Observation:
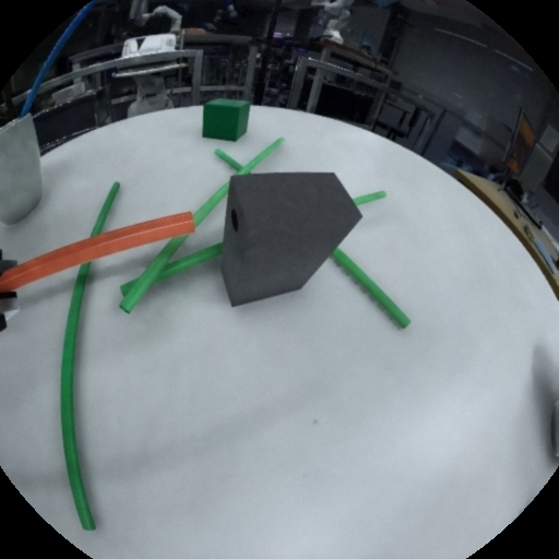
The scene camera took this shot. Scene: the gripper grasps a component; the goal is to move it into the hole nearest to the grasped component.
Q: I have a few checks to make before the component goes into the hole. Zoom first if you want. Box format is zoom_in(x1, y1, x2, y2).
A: zoom_in(90, 120, 270, 300)
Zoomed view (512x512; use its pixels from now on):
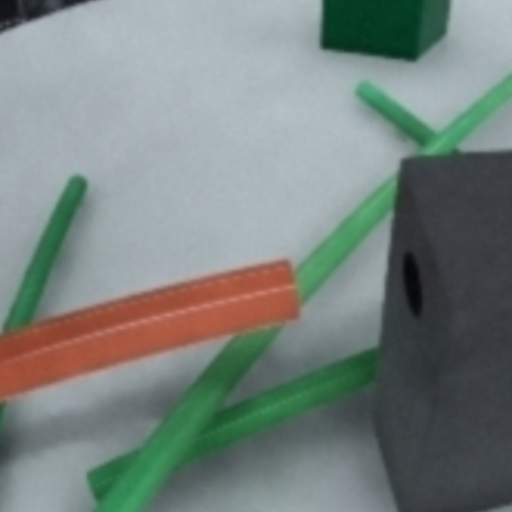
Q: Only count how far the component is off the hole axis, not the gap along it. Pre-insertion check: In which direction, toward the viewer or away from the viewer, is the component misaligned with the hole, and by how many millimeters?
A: Away from the viewer, 2.6 mm
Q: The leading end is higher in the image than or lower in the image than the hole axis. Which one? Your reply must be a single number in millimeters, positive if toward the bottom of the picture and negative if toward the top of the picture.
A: -1.8
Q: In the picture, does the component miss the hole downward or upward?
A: It misses upward in the picture.
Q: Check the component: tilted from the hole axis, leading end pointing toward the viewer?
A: No
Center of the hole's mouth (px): [412, 284]
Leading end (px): [292, 289]
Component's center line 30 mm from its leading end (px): [54, 351]
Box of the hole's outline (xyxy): [403, 250, 421, 318]
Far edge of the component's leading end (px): [288, 290]
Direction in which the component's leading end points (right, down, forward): [0.86, -0.27, 0.43]
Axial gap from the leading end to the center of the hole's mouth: 14.3 mm
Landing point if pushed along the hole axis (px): [405, 270]
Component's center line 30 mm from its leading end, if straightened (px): [57, 341]
